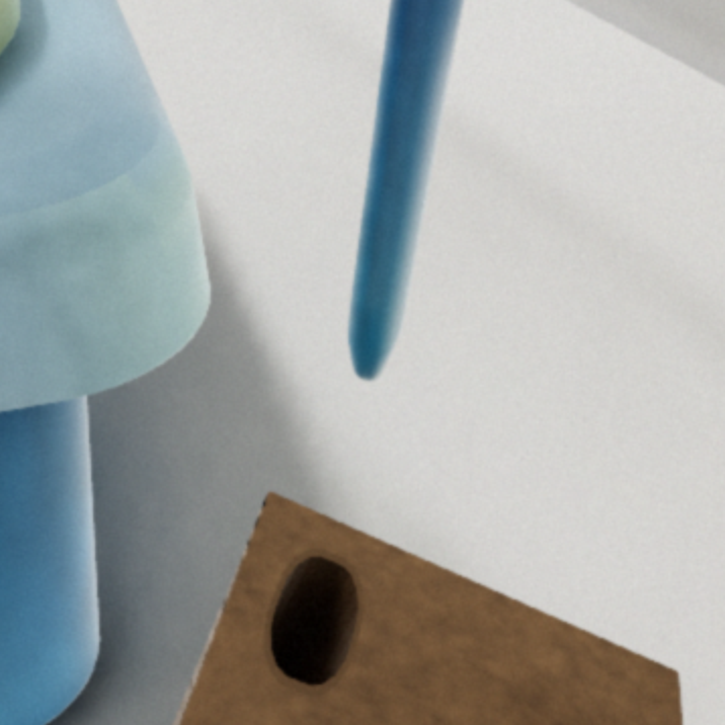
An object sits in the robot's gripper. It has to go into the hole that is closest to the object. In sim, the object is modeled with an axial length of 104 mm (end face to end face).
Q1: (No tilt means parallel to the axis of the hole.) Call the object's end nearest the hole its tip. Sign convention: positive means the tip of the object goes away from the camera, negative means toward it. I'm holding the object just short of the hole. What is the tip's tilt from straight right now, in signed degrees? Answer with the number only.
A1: 8
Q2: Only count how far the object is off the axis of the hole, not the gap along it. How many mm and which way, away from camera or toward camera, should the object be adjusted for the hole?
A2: 5.0 mm toward the camera.
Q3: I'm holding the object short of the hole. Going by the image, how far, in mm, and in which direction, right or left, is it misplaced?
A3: 5.1 mm, left
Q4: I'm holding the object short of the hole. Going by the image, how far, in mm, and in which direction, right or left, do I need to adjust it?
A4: 5.1 mm, right
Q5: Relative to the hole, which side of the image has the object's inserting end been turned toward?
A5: Right
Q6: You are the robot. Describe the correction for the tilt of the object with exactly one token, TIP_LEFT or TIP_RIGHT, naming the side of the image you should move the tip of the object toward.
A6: TIP_LEFT
